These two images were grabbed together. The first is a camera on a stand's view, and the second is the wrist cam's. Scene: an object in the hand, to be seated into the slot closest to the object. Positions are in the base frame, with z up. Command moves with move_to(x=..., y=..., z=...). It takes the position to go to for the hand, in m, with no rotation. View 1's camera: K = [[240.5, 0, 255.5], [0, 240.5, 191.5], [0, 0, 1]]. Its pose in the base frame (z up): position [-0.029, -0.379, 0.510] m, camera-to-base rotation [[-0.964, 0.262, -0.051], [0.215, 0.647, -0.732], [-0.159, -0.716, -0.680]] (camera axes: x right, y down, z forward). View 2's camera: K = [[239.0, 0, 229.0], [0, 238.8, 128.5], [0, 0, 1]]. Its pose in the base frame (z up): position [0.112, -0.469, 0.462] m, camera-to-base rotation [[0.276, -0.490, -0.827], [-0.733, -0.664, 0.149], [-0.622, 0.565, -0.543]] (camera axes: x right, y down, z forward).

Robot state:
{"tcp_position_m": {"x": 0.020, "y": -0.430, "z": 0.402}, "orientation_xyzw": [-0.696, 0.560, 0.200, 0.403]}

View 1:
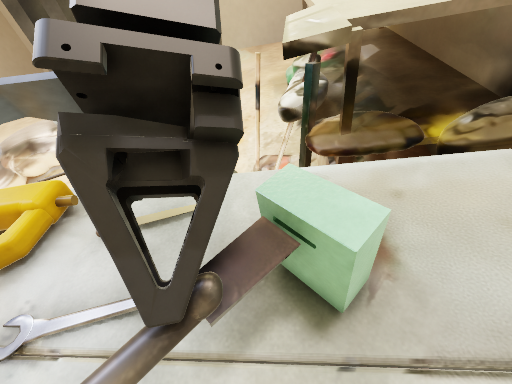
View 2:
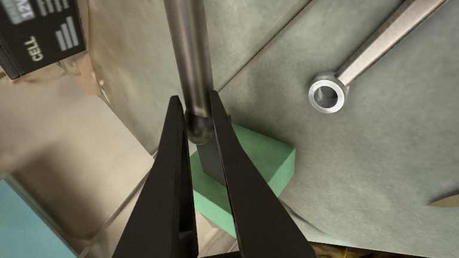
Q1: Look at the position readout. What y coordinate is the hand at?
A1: -0.430 m
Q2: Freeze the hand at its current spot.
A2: move_to(x=0.020, y=-0.430, z=0.402)
